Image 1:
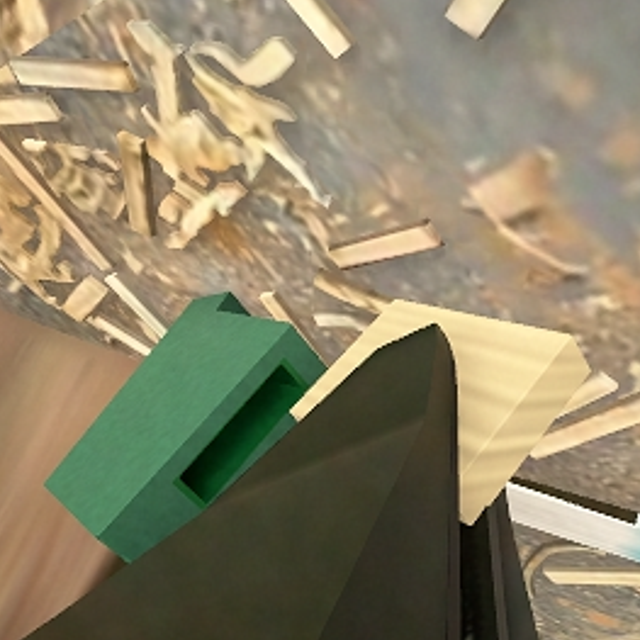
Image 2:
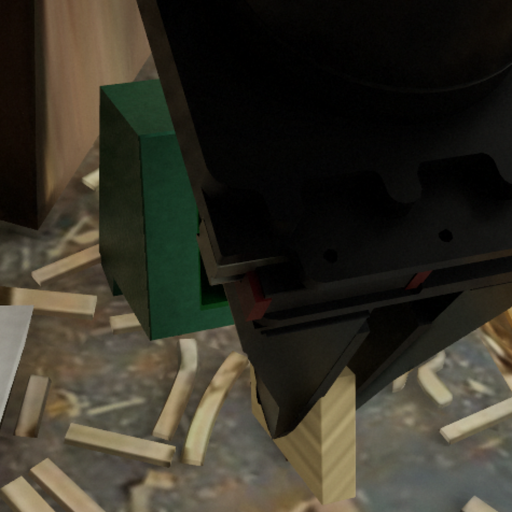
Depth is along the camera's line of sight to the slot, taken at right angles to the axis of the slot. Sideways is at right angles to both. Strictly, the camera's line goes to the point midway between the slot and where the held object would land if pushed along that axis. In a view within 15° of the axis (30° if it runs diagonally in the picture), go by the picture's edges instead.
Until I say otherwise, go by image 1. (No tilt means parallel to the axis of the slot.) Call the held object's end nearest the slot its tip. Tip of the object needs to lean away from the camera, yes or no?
No
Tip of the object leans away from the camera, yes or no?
Yes
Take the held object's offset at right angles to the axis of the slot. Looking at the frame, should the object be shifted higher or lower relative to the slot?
Lower
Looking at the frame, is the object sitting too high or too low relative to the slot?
Too high
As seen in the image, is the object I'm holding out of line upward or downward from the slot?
upward
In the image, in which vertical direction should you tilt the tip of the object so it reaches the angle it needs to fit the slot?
Down
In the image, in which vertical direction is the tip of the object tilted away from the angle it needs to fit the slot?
Up
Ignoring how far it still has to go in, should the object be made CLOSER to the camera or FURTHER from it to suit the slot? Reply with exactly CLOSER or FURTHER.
CLOSER
